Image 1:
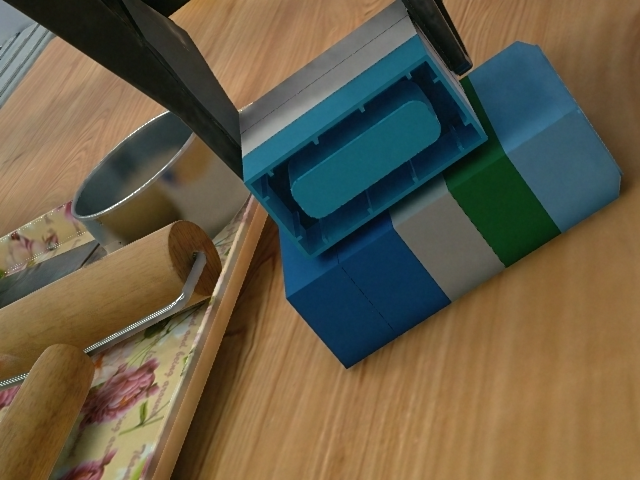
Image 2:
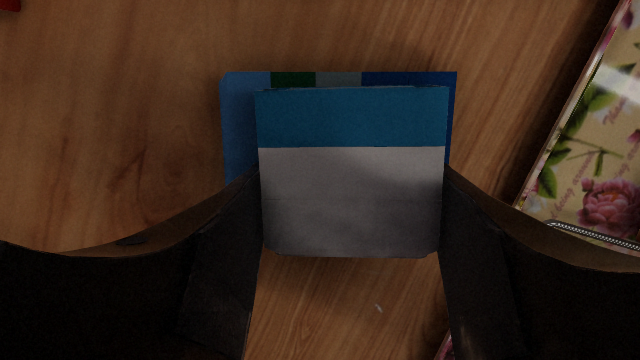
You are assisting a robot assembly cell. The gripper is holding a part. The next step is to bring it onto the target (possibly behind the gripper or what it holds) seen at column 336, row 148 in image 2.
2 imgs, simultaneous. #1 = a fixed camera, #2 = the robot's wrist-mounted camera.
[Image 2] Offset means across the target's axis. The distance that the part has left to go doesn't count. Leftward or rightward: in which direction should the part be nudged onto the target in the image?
Leftward

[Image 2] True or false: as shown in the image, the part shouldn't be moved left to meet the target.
False

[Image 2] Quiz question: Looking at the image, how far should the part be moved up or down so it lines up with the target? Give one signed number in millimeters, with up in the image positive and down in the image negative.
+3.5 mm
